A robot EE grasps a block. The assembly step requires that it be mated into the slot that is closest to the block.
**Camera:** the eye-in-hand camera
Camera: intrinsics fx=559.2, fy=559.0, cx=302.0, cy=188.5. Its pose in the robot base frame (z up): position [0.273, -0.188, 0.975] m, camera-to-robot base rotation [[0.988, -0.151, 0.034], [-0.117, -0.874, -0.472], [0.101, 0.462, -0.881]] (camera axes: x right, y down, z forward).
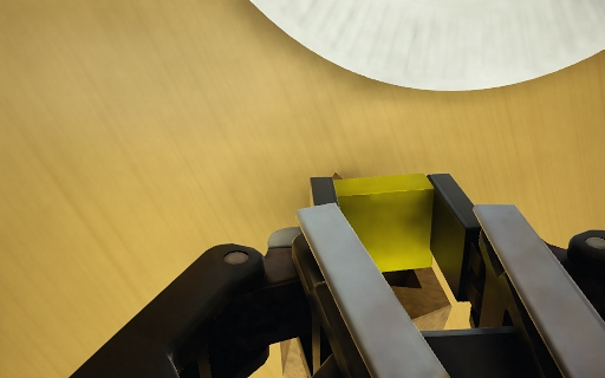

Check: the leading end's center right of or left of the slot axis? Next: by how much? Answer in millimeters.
1.3 mm right
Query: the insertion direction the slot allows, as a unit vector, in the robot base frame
[-0.30, -0.95, 0.00]
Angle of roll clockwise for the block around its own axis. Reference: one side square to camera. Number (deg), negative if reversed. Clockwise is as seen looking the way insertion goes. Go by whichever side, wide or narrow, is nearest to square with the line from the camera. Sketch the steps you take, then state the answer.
Across its leading end, its midline runs from [326, 267] to [425, 257]
Square to the camera, that would run from [326, 260] to [428, 265]
So it's rolled about 17° counterclockwise
Answer: -17
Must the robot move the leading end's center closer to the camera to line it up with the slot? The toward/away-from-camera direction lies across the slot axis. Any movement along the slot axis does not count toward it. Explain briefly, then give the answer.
Leading end at [376, 262], slot at [369, 271]
Gap along the axis ≈ 9.0 mm
Pushed straight in, it lands at [370, 285]
Its miss has a component of 13.3 px closer to the camera
Scale that way ≈ 1.68 px/mm
Offset = 13.3 / 1.68 = 7.9 mm
Answer: No
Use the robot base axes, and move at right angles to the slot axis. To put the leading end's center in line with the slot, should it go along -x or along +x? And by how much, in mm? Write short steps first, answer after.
Move right ≈ -1.3 mm, along [0.89, -0.28, 0.36]
Move farther from the camera ≈ 7.9 mm, along [0.35, -0.11, -0.93]
x: -1.3 × 0.89 + 7.9 × 0.35 = 1.6 mm
Answer: 1.6 mm +x
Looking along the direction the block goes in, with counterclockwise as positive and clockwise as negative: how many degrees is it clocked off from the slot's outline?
3°
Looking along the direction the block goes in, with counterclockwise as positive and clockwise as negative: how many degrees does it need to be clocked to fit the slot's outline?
-3°
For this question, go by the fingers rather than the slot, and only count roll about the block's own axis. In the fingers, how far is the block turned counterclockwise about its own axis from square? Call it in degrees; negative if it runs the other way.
6
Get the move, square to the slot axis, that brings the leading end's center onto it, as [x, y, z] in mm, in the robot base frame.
[1.6, -0.5, -7.8]
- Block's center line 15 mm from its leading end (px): [378, 220]
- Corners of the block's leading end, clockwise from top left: [323, 257], [418, 248], [432, 268], [330, 278]
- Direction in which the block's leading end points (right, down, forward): [0.02, 0.91, 0.40]
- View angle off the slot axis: 57°
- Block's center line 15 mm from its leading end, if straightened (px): [388, 222]
